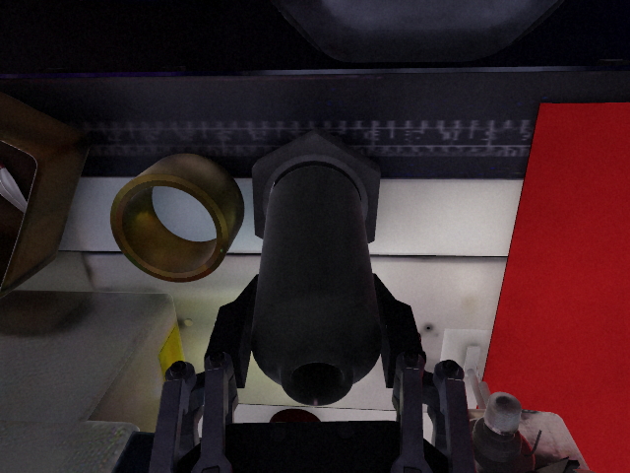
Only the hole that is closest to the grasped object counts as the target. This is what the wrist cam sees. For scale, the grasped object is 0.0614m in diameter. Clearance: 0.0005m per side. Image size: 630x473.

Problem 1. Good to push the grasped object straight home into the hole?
Not yet. Tilt the grasped object's rear end 5 degrees to the left and 3 degrees toward the viewer, pivoting on its leading end. Then guide it straight in.

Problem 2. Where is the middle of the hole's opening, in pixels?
(314, 206)

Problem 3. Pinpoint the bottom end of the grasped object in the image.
(314, 208)

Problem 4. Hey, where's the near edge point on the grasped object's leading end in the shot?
(323, 165)

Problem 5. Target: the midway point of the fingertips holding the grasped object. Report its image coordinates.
(315, 275)

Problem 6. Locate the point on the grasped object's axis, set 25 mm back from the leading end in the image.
(314, 226)

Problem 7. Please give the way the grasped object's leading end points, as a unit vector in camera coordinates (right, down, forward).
[-0.01, -0.50, 0.87]

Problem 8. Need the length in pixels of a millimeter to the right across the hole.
1.5

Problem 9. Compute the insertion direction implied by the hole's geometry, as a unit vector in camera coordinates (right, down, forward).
[0.07, -0.44, 0.89]

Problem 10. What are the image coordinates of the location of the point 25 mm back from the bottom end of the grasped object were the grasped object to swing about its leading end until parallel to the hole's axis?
(311, 224)

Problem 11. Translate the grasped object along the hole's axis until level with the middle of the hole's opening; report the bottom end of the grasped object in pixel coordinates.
(315, 206)
